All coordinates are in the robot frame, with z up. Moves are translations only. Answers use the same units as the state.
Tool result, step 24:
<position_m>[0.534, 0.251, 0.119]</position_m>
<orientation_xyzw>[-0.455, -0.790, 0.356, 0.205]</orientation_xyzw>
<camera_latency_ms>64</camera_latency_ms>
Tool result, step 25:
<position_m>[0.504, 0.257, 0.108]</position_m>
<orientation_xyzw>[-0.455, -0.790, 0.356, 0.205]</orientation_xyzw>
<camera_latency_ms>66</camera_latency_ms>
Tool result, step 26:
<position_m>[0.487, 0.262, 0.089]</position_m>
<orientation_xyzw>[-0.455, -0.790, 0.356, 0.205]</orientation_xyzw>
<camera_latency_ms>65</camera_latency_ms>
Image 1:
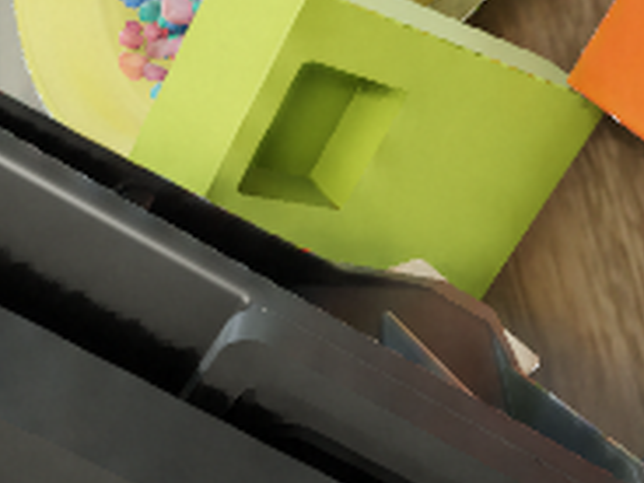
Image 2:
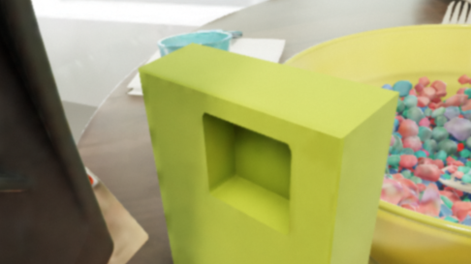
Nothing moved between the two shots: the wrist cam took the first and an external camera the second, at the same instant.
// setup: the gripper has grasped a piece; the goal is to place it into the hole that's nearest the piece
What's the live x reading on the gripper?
0.487 m
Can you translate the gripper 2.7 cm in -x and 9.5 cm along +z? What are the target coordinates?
[0.460, 0.262, 0.184]
